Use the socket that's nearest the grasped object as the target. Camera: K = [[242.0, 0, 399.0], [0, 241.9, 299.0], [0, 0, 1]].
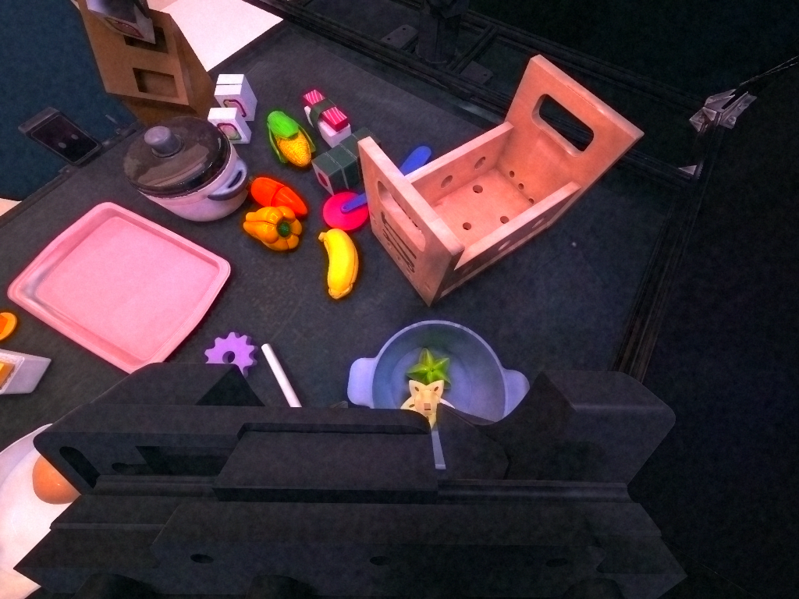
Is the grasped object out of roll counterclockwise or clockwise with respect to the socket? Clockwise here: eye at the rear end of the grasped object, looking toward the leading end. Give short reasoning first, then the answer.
Across its leading end, its midline runs from (130, 13) to (134, 38)
Matched to the socket, that would run from (129, 13) to (136, 38)
So it's rolled about 5° clockwise
Answer: Clockwise
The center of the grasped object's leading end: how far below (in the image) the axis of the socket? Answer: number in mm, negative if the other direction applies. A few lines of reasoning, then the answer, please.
Leading end at (132, 25), socket at (144, 36)
Gap along the axis ≈ 3.3 mm
Pushed straight in, it lands at (134, 27)
Its miss has a component of 7.6 px toward the top of the picture
Scale that way ≈ 1.24 px/mm
Offset = 7.6 / 1.24 = 6.1 mm
Answer: -6.1
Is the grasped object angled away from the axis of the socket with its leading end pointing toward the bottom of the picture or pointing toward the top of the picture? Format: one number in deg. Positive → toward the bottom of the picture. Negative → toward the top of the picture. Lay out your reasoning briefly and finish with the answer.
Leading end at (132, 25)
30 mm back along its center line: (114, 7)
If it were straight, that would be at (115, 8)
The difference has a component of 0.8 px toward the top of the picture
At about 1.45 px/mm, that's 0.8 / 1.45 = 0.6 mm
Its rear end leans asin(0.6 / 30) = 1° that way, so its leading end points toward the bottom of the picture
Answer: 1
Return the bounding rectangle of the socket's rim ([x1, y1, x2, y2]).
[118, 16, 168, 54]
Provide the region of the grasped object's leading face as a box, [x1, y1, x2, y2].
[107, 6, 156, 44]
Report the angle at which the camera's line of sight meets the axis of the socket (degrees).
26 degrees
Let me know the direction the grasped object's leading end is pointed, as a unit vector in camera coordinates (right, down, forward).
[-0.35, -0.35, 0.87]
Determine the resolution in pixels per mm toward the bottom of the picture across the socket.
1.2
